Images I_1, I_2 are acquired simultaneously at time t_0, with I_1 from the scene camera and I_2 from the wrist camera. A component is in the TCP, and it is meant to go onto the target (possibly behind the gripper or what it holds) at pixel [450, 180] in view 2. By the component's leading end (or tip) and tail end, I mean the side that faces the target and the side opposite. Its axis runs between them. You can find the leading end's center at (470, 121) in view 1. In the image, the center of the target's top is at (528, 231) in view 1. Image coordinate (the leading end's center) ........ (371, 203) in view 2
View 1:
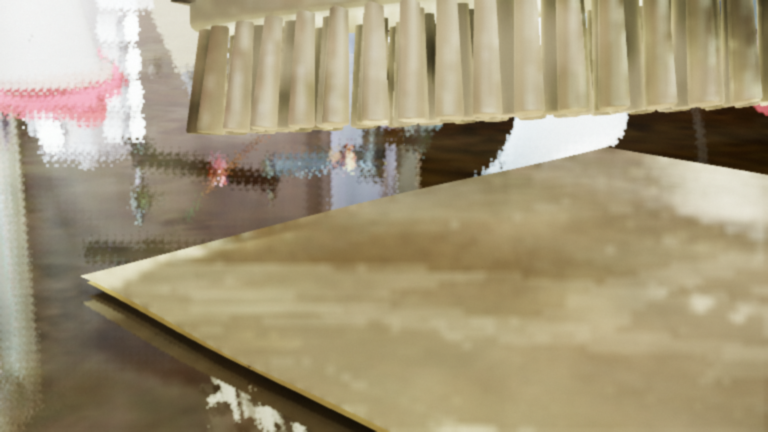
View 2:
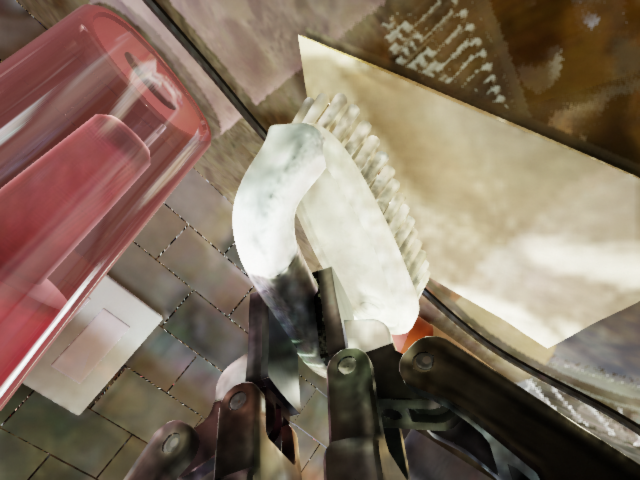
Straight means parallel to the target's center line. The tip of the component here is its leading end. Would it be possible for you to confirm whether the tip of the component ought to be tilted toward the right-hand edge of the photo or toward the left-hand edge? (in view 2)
It ought to be tilted toward the right-hand edge.
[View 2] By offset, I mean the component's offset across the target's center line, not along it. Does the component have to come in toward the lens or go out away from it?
in
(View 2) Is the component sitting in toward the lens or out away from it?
out
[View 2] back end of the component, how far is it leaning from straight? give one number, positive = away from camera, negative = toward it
-13°
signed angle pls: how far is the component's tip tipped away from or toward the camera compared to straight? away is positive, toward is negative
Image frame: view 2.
+13°
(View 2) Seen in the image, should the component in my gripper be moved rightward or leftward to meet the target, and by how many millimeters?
Rightward, 20.7 mm
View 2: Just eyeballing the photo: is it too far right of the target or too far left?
It's too far left.
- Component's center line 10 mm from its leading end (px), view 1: (468, 62)
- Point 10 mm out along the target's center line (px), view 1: (531, 181)
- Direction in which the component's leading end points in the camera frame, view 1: [0.05, 1.00, 0.06]
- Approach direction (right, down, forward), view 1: [-0.01, 0.96, 0.28]
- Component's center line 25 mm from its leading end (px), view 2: (342, 245)
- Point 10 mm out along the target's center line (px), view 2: (437, 197)
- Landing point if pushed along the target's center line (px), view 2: (402, 162)
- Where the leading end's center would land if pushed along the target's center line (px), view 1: (466, 260)
